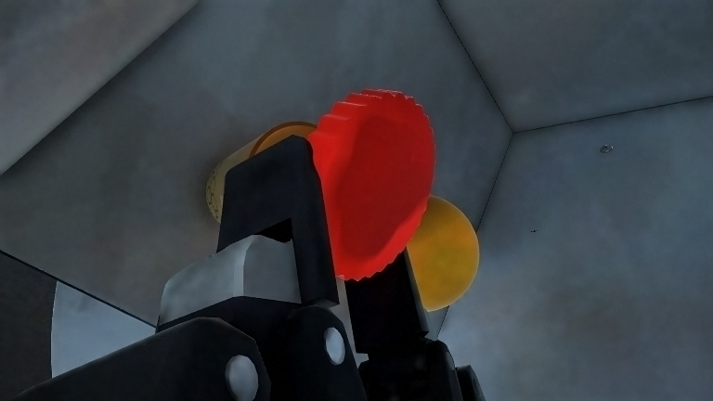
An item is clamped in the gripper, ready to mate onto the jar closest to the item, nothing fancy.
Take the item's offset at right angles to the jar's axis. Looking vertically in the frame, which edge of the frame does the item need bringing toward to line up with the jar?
The top edge

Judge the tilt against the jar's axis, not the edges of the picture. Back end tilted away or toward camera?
away

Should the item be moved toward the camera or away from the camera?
away from the camera

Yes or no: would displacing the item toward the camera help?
No

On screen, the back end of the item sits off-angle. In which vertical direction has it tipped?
Down

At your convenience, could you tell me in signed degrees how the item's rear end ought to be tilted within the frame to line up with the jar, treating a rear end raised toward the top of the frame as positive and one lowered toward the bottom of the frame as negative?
+19°
